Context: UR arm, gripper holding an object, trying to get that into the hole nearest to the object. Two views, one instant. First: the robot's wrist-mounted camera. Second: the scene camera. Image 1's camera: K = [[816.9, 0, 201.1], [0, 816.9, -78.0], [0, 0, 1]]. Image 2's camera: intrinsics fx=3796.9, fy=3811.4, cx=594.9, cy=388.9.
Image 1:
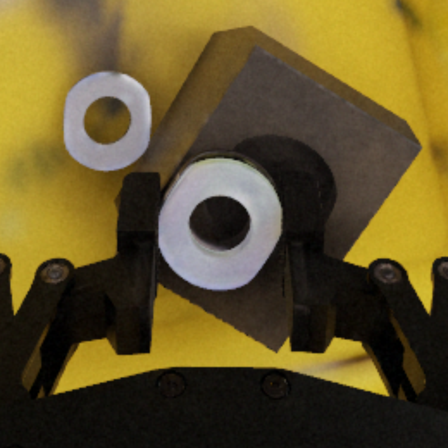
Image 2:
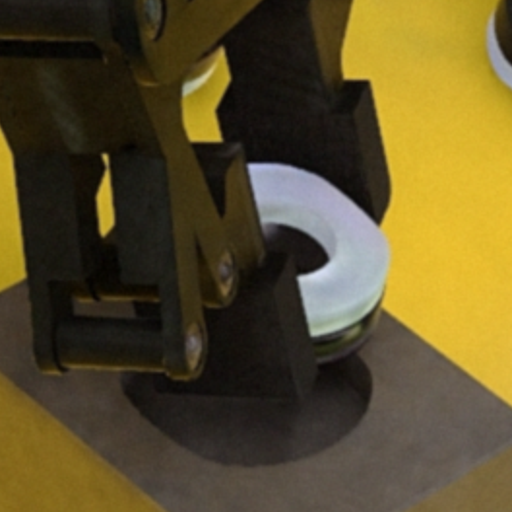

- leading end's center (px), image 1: [219, 209]
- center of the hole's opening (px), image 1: [269, 198]
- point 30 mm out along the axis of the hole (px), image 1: [281, 274]
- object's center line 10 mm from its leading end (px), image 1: [219, 227]
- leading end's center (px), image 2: [268, 296]
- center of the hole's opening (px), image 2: [246, 379]
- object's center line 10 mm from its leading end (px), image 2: [280, 236]
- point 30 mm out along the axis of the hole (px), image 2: [255, 186]
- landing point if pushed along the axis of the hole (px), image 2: [267, 318]
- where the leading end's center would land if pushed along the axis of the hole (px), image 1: [218, 201]

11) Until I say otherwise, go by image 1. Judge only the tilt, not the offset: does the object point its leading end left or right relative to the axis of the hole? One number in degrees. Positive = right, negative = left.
-0.7

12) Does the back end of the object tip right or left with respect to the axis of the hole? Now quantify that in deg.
right, 0.7 degrees

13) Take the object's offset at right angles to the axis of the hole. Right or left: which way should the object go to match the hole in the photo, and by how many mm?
Right, 12 mm

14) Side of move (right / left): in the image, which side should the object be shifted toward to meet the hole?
Right

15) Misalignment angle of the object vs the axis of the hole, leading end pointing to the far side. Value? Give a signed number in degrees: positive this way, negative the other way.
6.7

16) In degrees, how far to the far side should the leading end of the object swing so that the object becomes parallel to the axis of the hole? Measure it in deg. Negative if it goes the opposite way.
-6.7

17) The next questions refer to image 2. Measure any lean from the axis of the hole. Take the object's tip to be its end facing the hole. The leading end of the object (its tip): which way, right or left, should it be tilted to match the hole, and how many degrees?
Right, 6.5°

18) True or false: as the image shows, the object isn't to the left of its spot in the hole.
True
